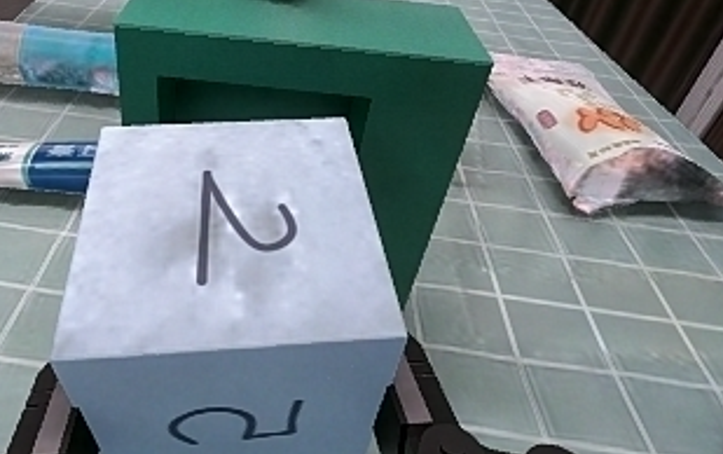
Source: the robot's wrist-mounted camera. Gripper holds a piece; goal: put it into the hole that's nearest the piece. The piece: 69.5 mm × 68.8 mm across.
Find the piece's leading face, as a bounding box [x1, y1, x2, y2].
[100, 116, 346, 272]
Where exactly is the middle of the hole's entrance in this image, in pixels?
(256, 171)
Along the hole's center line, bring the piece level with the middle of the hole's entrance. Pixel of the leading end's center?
(236, 162)
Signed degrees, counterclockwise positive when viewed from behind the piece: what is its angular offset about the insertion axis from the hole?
+5
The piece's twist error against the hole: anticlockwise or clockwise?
The twist error is anticlockwise.
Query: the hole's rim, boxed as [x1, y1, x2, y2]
[156, 75, 371, 249]
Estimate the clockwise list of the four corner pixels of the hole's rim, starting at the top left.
(156, 75), (371, 97), (336, 249), (161, 232)
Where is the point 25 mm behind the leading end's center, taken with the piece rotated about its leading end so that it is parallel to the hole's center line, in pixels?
(221, 259)
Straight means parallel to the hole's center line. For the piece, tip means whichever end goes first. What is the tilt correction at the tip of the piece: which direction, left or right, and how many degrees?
Right, 8°
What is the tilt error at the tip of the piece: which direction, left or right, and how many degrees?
Left, 8°
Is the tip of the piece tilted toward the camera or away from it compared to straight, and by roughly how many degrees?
Toward the camera, 6°
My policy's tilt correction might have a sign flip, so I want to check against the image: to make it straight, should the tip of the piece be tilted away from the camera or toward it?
The tip should be tilted away from the camera.
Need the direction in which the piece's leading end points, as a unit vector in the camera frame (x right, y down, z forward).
[-0.08, -0.68, 0.73]
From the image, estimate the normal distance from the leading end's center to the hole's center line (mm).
8.3 mm
